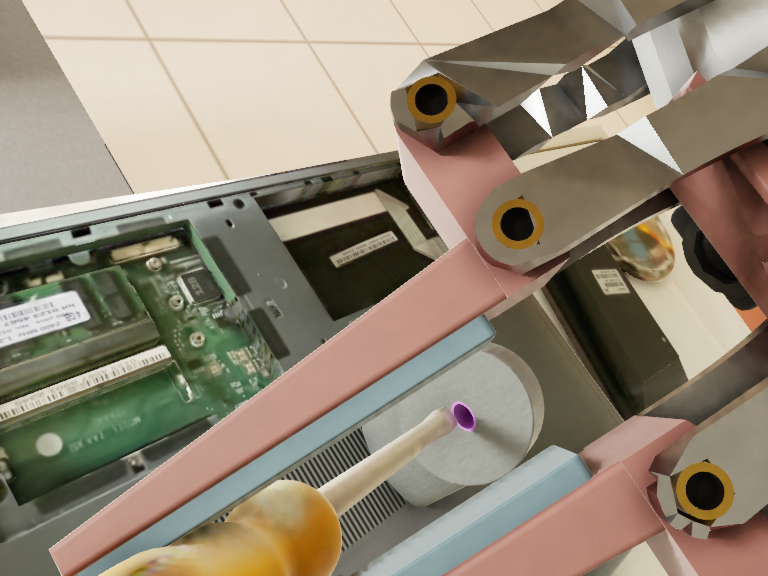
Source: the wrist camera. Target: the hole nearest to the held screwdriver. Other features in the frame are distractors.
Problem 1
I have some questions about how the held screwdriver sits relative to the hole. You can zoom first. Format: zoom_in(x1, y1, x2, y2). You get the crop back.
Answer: zoom_in(400, 360, 500, 460)
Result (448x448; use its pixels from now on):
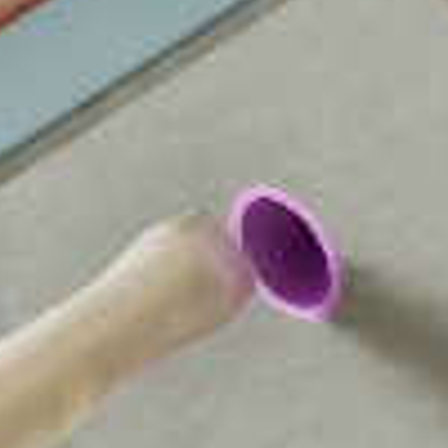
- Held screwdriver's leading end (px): (230, 248)
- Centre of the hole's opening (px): (284, 252)
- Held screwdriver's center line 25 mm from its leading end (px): (157, 304)
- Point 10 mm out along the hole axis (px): (250, 277)
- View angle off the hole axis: 18 degrees
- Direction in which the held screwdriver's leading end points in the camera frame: [0.29, 0.02, 0.96]
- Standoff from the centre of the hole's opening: 3.9 mm
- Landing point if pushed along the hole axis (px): (243, 238)
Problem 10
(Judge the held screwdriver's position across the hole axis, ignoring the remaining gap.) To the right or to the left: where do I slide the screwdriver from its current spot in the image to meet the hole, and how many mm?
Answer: To the right, 3.3 mm
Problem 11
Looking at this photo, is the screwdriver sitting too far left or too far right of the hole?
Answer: It's sitting too far left.
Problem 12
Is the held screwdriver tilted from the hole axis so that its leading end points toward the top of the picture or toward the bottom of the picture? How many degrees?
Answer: 2 degrees down
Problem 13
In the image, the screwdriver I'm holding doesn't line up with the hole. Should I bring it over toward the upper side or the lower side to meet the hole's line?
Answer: lower
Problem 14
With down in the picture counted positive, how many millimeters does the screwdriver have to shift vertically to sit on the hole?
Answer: 0.9 mm
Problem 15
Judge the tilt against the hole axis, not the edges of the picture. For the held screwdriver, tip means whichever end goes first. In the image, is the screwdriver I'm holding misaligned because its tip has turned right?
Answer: No
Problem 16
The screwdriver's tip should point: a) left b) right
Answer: b
